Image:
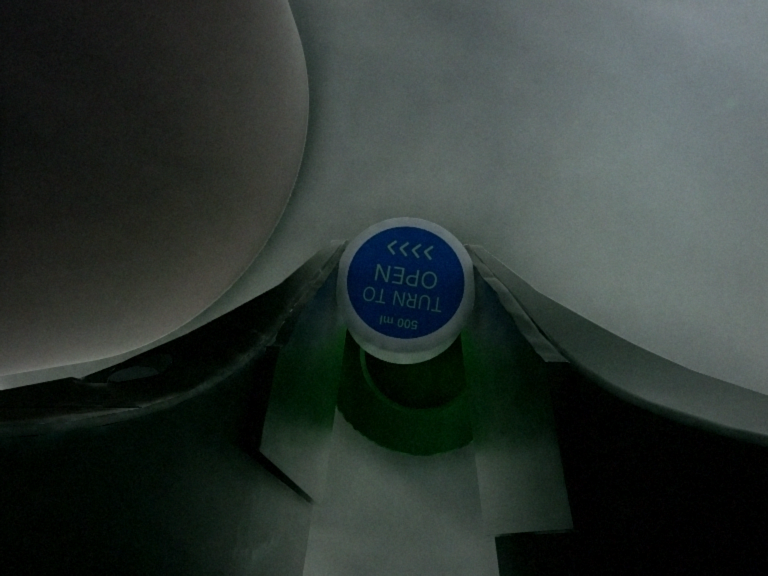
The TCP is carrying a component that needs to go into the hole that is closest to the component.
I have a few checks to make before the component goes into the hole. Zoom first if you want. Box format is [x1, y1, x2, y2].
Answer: [220, 150, 590, 520]
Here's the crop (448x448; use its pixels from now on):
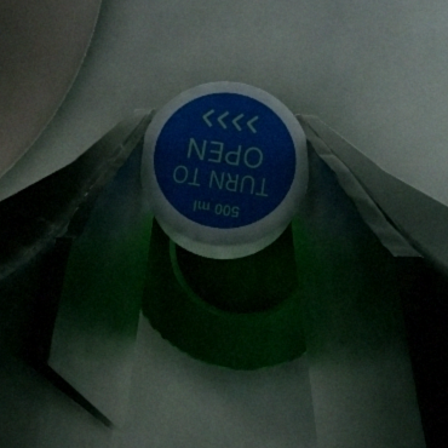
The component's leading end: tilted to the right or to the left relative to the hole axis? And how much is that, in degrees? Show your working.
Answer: Leading end at (223, 182)
10 mm back along its center line: (224, 168)
If it were straight, that would be at (220, 178)
The difference has a component of 3.5 px to the right
At about 5.5 px/mm, that's 3.5 / 5.5 = 0.6 mm
Its back end leans asin(0.6 / 10) = 3° that way, so its leading end points to the left
Final answer: 3° left
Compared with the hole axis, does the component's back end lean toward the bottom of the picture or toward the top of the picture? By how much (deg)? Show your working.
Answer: Leading end at (223, 182)
10 mm back along its center line: (224, 168)
If it were straight, that would be at (220, 178)
The difference has a component of 10.3 px toward the top of the picture
At about 5.48 px/mm, that's 10.3 / 5.48 = 1.9 mm
Its back end leans asin(1.9 / 10) = 11° that way, so its leading end points toward the bottom of the picture
Final answer: 11° up
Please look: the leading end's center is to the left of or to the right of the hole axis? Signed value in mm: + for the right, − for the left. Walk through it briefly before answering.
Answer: Leading end at (223, 182), hole at (241, 246)
Gap along the axis ≈ 14.0 mm
Pushed straight in, it lands at (226, 187)
Its miss has a component of 14.7 px to the left
Scale that way ≈ 4.52 px/mm
Offset = 14.7 / 4.52 = 3.3 mm
Final answer: -3.3
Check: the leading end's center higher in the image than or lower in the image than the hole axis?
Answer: Higher
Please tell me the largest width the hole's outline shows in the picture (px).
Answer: 147
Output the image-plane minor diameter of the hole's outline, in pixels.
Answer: 144
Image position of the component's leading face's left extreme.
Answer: (147, 181)
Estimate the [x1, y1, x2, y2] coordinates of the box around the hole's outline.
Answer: [169, 173, 315, 320]
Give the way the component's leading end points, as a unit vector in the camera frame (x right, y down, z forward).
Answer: [0.03, 0.28, 0.96]
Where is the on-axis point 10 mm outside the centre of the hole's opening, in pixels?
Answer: (240, 248)
